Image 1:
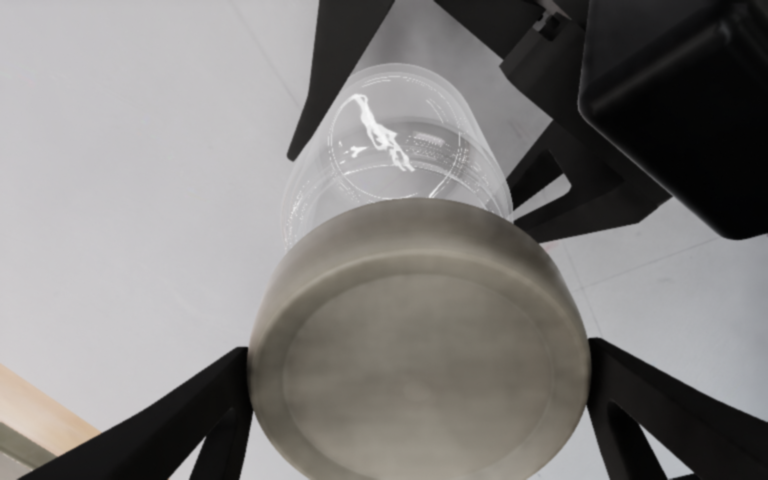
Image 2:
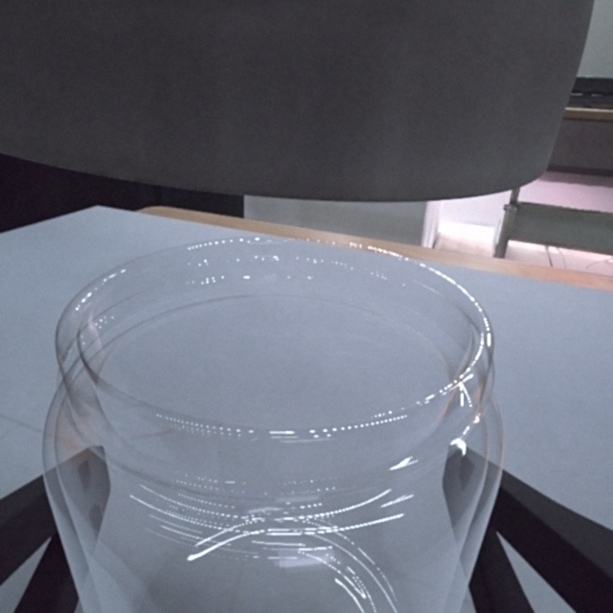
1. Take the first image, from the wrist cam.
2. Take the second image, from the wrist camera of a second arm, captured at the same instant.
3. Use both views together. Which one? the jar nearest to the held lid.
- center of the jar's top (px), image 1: (396, 264)
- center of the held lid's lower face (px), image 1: (414, 345)
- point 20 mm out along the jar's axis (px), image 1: (397, 305)
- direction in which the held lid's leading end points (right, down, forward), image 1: [0.02, -0.42, 0.91]
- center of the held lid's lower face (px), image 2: (248, 97)
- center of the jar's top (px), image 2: (281, 296)
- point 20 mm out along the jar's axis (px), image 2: (283, 183)
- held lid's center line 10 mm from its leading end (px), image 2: (253, 18)
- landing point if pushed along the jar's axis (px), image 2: (251, 295)
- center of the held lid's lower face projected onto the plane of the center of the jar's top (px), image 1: (410, 272)
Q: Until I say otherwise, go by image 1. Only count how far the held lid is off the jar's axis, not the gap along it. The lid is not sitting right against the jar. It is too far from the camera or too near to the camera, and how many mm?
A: Too far from the camera, by 3.3 mm.
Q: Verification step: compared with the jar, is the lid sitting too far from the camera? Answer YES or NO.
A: YES
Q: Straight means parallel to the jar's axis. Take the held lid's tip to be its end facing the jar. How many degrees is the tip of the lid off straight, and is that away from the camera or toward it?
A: 8.6°, away from the camera
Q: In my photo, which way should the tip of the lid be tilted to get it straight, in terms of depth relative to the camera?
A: Toward the camera
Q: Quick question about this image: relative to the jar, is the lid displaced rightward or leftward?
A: It's displaced rightward.
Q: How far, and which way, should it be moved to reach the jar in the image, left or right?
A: 4.3 mm left
